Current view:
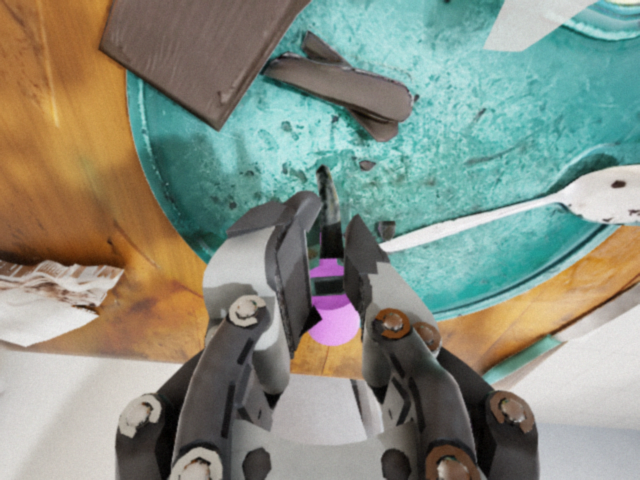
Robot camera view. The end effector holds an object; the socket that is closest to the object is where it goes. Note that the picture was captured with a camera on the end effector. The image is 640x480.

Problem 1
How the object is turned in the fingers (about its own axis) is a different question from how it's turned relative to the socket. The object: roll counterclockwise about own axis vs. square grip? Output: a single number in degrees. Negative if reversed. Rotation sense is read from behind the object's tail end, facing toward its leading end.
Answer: 1

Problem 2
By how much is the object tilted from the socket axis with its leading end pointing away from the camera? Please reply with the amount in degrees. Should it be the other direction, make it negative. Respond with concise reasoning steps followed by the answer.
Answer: Leading end at (332,257)
30 mm back along its center line: (326,190)
If it were straight, that would be at (327,197)
The difference has a component of 8.9 px away from the camera
At about 1.5 px/mm, that's 8.9 / 1.5 = 5.9 mm
Its tail end leans asin(5.9 / 30) = 11° that way, so its leading end points towards the camera
Answer: -11

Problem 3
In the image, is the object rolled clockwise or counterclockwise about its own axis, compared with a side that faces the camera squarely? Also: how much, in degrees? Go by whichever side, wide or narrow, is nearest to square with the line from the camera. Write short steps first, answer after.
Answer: Across its leading end, its midline runs from (319,257) to (344,256)
Square to the camera, that would run from (319,258) to (344,255)
So it's rolled about 1° clockwise
Answer: Clockwise, 1°

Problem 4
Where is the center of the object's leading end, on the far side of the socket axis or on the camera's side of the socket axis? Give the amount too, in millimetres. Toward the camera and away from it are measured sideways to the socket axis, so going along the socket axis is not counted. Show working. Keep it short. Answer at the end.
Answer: Leading end at (332,257), socket at (329,285)
Gap along the axis ≈ 27.4 mm
Pushed straight in, it lands at (335,297)
Its miss has a component of 12.7 px towards the camera
Scale that way ≈ 1.6 px/mm
Offset = 12.7 / 1.6 = 7.9 mm
Answer: Camera's side, 7.9 mm

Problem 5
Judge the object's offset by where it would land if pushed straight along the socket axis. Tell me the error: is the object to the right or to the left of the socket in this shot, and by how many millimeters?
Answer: To the right, 2.6 millimeters

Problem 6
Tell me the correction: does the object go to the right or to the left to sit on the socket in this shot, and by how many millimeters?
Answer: To the left, 2.6 millimeters
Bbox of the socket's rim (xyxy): [313, 277, 345, 294]
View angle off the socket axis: 41°
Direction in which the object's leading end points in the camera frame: [0.09, 0.86, 0.50]
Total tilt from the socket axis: 11°
